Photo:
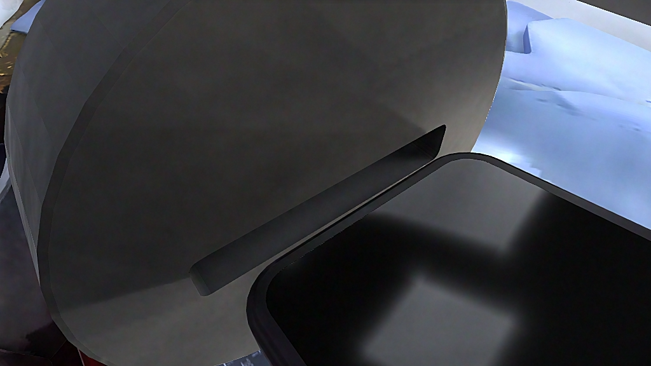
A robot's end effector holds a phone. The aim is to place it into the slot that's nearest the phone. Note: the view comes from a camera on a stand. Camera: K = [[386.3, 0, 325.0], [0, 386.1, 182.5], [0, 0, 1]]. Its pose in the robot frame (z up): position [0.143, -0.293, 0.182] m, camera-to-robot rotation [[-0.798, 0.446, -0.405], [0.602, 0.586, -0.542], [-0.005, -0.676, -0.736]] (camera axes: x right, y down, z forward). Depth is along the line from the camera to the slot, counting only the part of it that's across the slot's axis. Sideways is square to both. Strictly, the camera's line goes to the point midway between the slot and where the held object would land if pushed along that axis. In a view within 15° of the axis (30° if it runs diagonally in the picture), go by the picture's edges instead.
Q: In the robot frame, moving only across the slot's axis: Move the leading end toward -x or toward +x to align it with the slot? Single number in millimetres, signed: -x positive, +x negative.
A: -3.6
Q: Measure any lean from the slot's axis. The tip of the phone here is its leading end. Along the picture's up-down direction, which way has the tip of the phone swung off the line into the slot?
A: Downward
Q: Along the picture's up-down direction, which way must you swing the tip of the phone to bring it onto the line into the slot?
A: Upward
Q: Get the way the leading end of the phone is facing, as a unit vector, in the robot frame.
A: [-0.01, -0.98, -0.19]
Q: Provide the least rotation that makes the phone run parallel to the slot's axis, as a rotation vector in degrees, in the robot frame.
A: [-11, 0, 1]
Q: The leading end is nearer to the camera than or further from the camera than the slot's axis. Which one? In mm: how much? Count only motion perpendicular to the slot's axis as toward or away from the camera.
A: 5.2 mm further
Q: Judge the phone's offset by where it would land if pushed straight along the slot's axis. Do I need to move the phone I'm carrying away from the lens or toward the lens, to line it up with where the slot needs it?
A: I need to move it toward the lens.
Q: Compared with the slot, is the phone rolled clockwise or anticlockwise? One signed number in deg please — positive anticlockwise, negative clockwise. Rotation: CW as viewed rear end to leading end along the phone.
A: 2
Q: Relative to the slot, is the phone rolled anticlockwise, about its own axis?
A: yes
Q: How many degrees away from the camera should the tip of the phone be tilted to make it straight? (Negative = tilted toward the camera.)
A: -10°
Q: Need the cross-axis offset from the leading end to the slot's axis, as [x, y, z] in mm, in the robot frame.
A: [3.6, 0.0, 4.0]
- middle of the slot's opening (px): [338, 200]
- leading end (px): [362, 217]
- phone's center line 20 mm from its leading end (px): [416, 260]
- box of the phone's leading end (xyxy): [251, 148, 446, 297]
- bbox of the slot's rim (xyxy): [185, 121, 448, 299]
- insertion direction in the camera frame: [-0.60, -0.59, 0.54]
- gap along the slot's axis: 6.0 mm
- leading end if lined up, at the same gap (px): [353, 214]
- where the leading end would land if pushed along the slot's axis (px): [348, 203]
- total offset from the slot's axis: 5.4 mm
